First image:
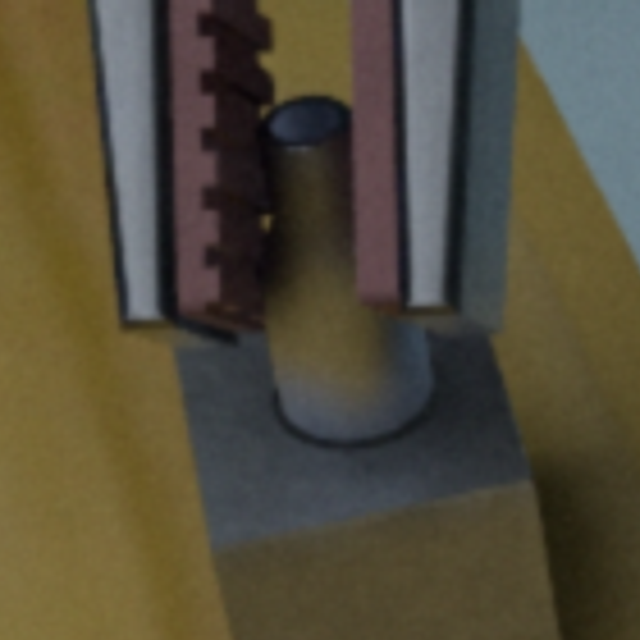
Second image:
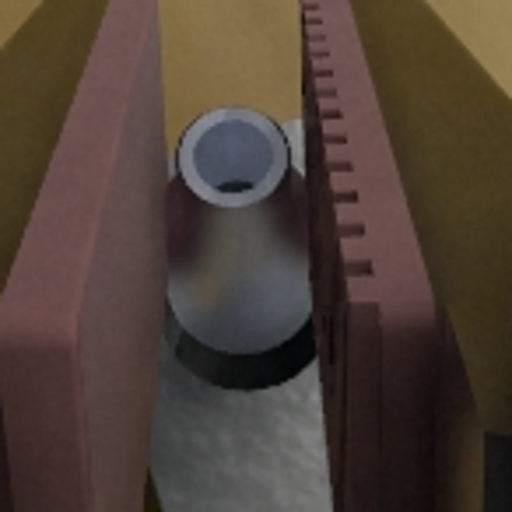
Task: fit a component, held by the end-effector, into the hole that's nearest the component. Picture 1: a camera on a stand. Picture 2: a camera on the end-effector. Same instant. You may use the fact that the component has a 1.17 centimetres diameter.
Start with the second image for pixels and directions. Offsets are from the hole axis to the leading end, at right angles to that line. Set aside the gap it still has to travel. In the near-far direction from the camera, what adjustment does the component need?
Move it nearer the camera.
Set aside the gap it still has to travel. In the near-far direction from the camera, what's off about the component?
It's too far from the camera.
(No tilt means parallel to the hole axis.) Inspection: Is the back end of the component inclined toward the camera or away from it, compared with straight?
The back end is inclined 2° toward the camera.
